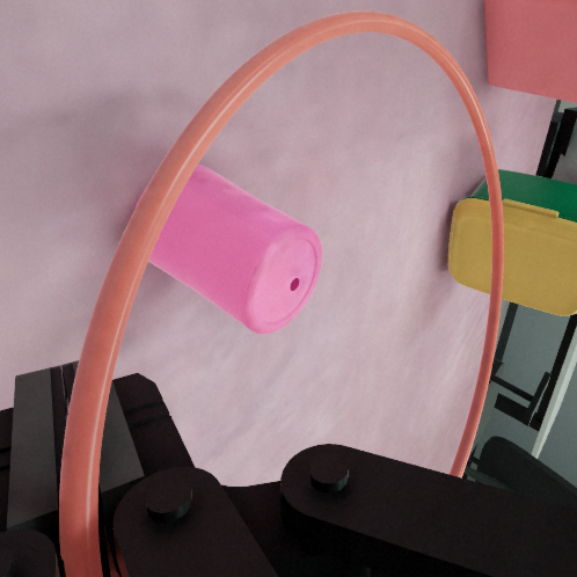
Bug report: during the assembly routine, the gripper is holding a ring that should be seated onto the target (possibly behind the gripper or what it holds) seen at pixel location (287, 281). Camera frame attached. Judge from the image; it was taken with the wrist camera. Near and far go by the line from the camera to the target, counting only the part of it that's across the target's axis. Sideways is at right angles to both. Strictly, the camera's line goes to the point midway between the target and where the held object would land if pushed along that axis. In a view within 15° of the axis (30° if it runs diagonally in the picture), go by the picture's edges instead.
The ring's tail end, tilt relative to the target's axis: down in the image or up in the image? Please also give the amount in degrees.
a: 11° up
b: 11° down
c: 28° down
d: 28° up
a

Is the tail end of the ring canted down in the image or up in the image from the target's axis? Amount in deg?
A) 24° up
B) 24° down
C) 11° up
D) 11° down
C

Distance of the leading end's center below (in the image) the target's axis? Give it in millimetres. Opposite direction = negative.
+2

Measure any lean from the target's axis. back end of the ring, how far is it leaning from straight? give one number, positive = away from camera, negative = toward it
-9°

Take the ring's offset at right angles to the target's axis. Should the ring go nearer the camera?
Yes

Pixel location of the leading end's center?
(384, 342)

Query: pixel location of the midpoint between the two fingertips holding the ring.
(70, 431)

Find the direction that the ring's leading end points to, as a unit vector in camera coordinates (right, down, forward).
[-0.82, -0.09, 0.57]

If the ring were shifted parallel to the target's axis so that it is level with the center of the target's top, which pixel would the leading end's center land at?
(305, 300)
